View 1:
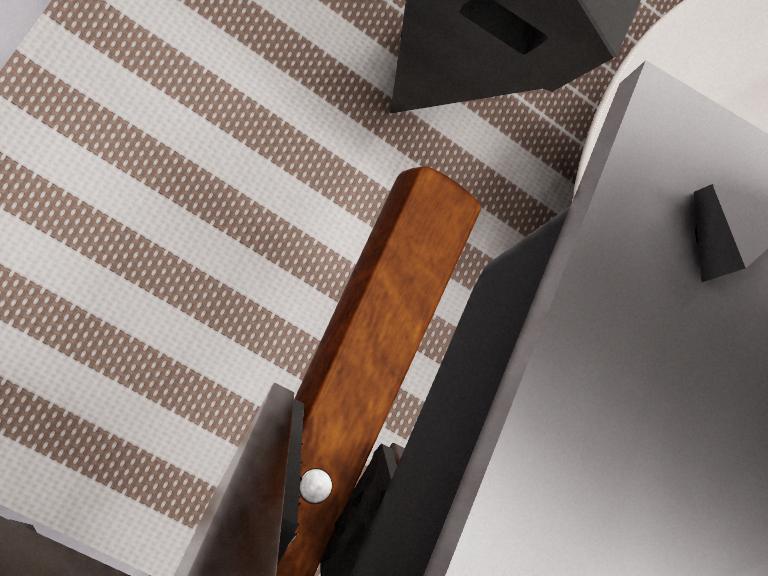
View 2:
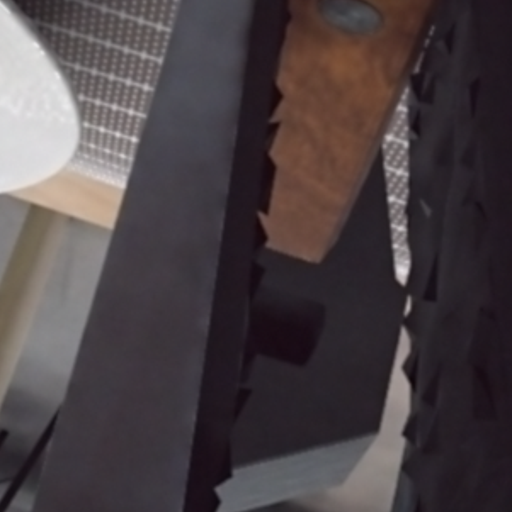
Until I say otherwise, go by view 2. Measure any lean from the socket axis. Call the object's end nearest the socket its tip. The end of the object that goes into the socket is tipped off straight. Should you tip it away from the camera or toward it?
toward

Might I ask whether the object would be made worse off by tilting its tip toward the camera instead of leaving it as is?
No

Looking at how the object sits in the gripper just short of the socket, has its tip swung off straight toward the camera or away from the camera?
Its tip has swung 3° away from the camera.

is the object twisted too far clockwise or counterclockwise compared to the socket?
clockwise

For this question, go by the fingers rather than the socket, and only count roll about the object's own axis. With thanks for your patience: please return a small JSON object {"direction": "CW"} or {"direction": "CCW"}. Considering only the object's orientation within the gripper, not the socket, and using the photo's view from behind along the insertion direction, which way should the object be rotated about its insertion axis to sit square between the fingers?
{"direction": "CCW"}

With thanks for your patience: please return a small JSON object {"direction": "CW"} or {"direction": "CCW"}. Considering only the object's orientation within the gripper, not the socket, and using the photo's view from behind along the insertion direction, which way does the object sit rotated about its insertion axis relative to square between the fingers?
{"direction": "CW"}

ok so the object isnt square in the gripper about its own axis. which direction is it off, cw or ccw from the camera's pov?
cw

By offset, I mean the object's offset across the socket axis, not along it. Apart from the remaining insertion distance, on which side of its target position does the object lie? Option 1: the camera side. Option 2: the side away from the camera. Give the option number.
2

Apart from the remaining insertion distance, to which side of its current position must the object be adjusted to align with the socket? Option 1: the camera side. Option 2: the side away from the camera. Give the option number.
1

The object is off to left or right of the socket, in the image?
Left
